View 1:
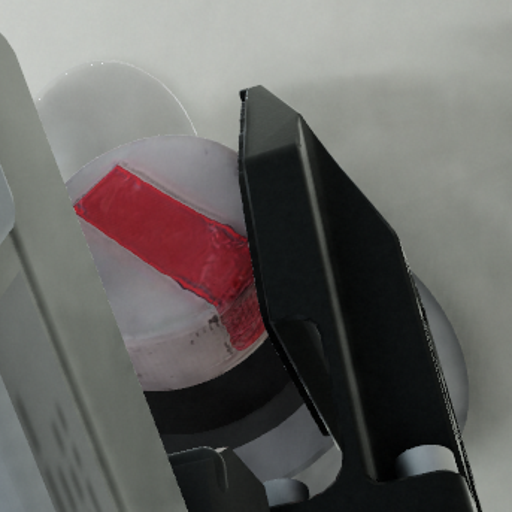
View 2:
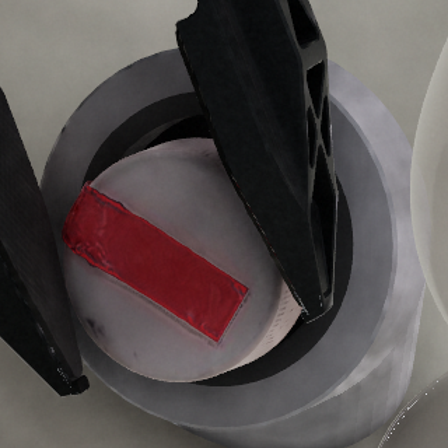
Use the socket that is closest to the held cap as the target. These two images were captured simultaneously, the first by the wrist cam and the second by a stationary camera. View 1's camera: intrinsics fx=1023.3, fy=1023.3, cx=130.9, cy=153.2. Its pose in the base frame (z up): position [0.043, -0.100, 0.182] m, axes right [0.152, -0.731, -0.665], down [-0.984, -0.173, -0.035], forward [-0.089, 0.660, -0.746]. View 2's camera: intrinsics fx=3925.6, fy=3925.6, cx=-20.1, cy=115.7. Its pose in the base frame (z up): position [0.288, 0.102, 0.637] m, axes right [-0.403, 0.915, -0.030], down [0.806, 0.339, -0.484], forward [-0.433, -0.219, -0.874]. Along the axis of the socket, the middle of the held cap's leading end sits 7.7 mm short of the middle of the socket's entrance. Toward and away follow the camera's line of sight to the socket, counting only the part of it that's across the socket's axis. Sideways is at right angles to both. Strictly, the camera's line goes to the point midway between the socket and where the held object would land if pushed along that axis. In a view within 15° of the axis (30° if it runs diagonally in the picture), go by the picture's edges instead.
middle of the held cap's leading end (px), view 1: (172, 280)
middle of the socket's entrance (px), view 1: (189, 314)
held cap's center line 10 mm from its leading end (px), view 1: (154, 245)
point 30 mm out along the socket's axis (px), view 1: (134, 208)
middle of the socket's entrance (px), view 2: (211, 238)
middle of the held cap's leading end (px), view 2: (201, 254)
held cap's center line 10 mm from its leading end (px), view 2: (179, 262)
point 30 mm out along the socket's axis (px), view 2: (144, 260)
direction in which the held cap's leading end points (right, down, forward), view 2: [0.41, -0.10, 0.91]
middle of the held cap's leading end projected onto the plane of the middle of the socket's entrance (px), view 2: (217, 249)
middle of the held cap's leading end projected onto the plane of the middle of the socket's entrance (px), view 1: (185, 305)
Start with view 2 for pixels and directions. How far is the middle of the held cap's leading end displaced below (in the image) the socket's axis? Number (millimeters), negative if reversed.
2.0
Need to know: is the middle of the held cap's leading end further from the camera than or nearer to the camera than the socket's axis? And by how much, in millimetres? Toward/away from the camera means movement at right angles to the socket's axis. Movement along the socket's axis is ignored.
0.5 mm nearer
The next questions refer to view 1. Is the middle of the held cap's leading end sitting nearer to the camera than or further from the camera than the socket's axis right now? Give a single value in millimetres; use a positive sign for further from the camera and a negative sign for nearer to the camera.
2.0
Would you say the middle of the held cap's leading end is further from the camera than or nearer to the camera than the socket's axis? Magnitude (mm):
2.0 mm further
